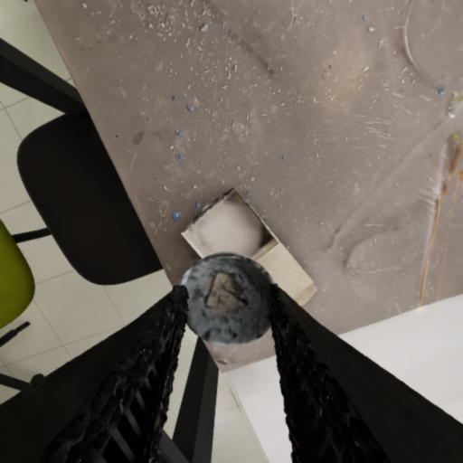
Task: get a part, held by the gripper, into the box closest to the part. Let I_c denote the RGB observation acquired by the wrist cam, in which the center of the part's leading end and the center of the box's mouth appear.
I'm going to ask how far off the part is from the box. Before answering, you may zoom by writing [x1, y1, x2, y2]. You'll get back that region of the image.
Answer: [120, 150, 360, 390]
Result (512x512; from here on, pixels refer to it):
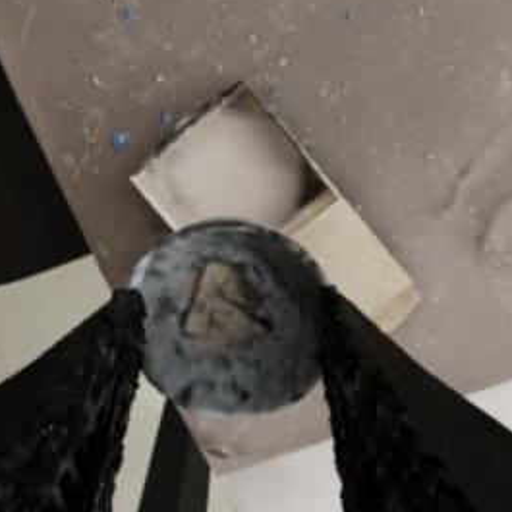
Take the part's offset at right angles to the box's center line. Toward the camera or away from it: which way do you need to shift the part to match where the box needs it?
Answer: Toward
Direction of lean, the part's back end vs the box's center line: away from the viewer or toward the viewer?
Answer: Toward
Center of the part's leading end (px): (229, 301)
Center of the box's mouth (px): (236, 189)
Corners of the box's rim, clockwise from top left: (132, 178), (243, 82), (339, 200), (228, 285)
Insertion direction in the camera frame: [0.02, -0.20, 0.98]
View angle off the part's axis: 23.9°
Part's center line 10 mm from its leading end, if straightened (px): (228, 322)
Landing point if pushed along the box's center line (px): (233, 252)
